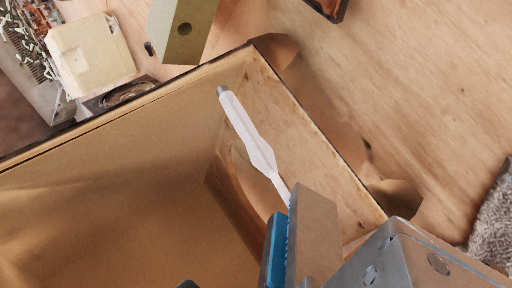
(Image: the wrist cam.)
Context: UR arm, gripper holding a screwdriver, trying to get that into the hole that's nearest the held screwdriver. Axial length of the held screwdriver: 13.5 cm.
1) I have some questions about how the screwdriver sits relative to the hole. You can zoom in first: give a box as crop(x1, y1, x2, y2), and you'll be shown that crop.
crop(140, 0, 310, 170)
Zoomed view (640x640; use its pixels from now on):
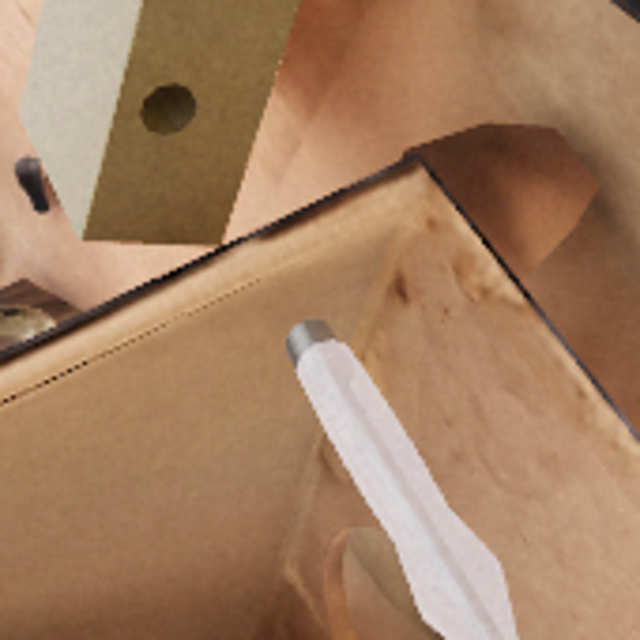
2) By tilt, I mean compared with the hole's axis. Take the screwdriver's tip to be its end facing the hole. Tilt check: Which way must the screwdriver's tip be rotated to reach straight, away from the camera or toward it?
The tip must be rotated 4° toward the camera.
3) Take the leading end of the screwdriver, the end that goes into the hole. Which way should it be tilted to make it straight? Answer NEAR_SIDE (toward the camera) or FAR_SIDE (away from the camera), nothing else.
NEAR_SIDE
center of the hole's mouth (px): (168, 109)
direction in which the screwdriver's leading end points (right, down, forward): [-0.40, -0.66, 0.63]
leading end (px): (308, 338)
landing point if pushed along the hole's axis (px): (173, 111)
